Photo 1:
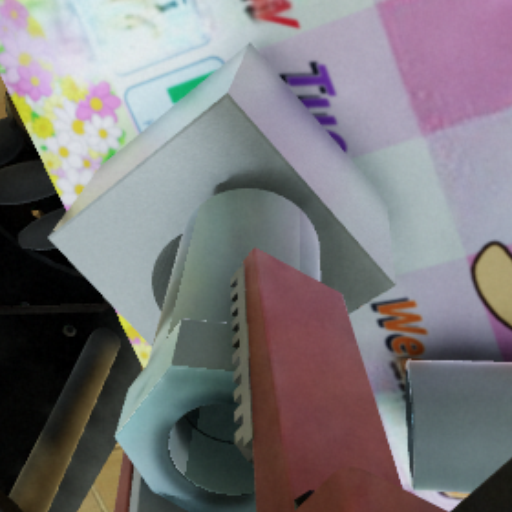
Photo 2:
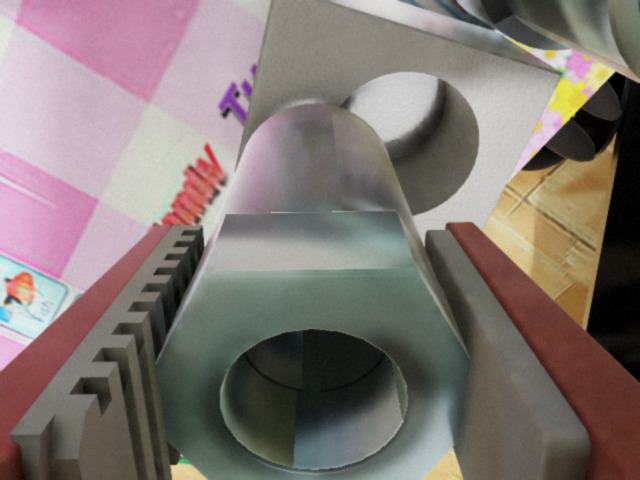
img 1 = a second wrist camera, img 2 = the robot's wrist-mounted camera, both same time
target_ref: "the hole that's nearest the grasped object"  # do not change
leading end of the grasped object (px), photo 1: (249, 250)
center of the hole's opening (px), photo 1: (218, 288)
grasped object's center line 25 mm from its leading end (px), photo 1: (242, 312)
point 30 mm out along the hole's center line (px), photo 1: (199, 356)
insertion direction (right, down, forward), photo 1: [0.20, -0.37, 0.91]
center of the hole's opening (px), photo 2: (401, 150)
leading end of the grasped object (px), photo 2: (315, 179)
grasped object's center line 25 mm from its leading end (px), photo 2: (315, 233)
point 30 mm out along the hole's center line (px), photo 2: (423, 212)
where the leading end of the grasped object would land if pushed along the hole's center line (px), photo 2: (316, 159)
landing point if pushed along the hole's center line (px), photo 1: (254, 228)
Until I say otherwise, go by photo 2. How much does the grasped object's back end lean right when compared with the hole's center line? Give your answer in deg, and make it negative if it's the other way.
1
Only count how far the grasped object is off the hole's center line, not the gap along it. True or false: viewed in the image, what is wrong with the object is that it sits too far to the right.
False
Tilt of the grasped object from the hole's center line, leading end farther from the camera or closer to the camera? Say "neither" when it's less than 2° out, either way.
farther
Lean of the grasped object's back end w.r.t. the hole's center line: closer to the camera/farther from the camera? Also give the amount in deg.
4° closer
